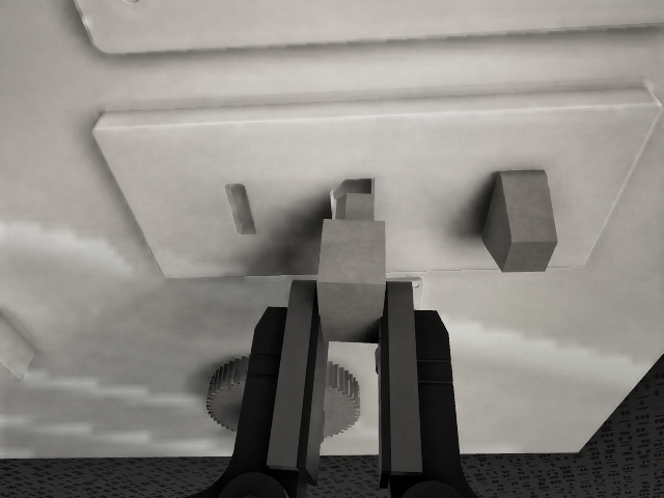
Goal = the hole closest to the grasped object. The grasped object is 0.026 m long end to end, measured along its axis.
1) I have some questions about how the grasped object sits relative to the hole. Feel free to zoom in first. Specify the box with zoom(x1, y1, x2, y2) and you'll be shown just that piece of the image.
zoom(220, 110, 470, 360)
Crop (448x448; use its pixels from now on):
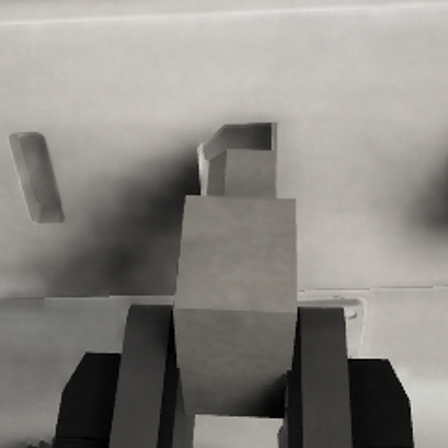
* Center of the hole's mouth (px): (238, 178)
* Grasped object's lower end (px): (242, 196)
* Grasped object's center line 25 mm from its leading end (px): (234, 361)
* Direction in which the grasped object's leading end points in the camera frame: [0.06, -0.76, 0.65]
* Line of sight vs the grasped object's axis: 46.0°
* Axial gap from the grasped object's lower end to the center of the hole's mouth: 5.8 mm
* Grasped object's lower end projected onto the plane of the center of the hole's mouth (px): (241, 166)
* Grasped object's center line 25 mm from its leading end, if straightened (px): (247, 357)
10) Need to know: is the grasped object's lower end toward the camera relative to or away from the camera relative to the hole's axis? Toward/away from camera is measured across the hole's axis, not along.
Toward
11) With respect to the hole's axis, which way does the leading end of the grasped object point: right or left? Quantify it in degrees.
Right, 3.2°
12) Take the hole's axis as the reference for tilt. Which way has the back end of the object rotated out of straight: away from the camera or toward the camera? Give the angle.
Away from the camera, 1.9°
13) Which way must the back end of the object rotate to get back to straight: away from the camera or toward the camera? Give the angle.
Toward the camera, 1.9°
